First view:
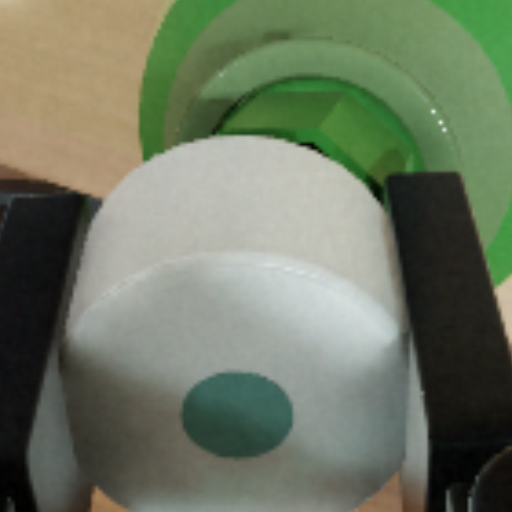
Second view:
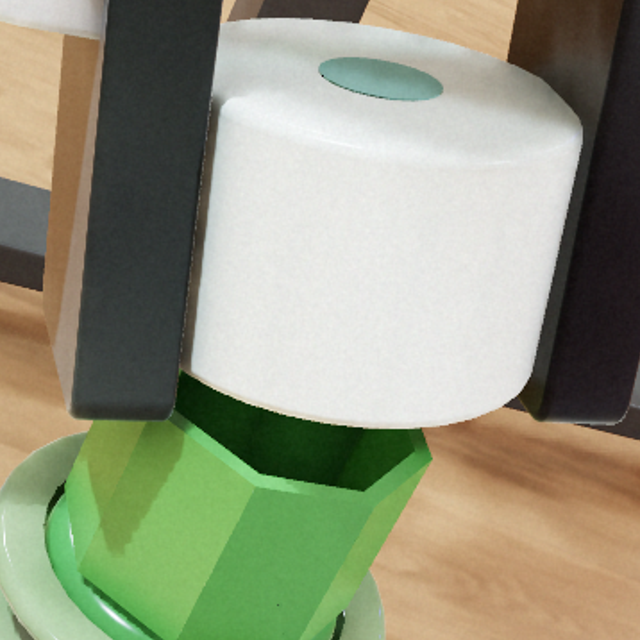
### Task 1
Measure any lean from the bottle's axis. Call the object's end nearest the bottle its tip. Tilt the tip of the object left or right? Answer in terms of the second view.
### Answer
Left
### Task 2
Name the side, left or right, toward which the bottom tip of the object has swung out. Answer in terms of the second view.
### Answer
right
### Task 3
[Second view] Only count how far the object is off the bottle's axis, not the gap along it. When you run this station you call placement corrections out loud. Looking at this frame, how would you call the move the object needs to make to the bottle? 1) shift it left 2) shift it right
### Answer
1
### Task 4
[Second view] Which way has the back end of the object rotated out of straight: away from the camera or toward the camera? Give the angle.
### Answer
Away from the camera, 6°
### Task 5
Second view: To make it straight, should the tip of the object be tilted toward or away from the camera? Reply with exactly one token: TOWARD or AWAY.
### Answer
AWAY
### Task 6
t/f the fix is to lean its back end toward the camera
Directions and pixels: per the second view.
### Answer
true
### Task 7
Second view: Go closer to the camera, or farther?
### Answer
Closer.
